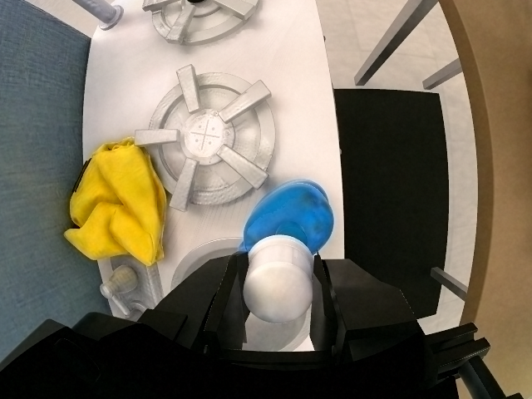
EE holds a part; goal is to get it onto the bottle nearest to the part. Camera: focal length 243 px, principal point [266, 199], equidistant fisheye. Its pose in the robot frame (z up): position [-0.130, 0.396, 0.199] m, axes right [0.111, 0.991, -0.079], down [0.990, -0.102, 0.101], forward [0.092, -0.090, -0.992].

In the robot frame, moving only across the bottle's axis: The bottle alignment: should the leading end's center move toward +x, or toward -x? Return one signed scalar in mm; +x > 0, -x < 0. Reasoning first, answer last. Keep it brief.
Move to the right ≈ 4.6 mm, along [0.09, 1.00, 0.00]
Move further from the camera ≈ -2.5 mm, along [1.00, -0.09, 0.00]
x: 4.6 × 0.09 + -2.5 × 1.0 = -2.1 mm
Final answer: -2.1
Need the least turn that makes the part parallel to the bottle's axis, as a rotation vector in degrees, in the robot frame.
[0, 2, 0]
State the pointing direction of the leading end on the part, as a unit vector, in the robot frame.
[0.04, -0.01, -1.00]
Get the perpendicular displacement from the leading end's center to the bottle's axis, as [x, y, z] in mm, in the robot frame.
[-2.1, 4.8, 0.0]
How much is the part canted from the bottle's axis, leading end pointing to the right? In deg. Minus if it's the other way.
0
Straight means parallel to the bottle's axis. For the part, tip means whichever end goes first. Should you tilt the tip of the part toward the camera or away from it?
toward
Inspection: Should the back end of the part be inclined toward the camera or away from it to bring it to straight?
The back end should be inclined 2° away from the camera.
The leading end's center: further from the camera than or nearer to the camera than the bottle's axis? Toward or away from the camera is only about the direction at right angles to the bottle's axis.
further
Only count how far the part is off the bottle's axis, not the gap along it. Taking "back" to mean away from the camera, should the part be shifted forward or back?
forward
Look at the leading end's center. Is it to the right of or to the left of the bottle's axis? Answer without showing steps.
left
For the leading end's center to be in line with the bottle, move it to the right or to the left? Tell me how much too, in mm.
right, 4.6 mm
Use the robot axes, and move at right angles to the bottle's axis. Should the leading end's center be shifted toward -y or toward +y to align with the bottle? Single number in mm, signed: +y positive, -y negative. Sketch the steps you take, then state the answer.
Move to the right ≈ 4.6 mm, along [0.09, 1.00, 0.00]
Move further from the camera ≈ -2.5 mm, along [1.00, -0.09, 0.00]
y: 4.6 × 1.0 + -2.5 × -0.09 = 4.8 mm
Final answer: 4.8
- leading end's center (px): [279, 267]
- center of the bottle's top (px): [291, 242]
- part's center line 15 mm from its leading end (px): [278, 283]
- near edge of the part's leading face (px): [279, 234]
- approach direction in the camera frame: [0.08, -0.10, 0.99]
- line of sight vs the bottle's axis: 16°
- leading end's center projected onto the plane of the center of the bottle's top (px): [281, 247]
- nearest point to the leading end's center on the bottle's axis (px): [292, 261]
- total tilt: 2°
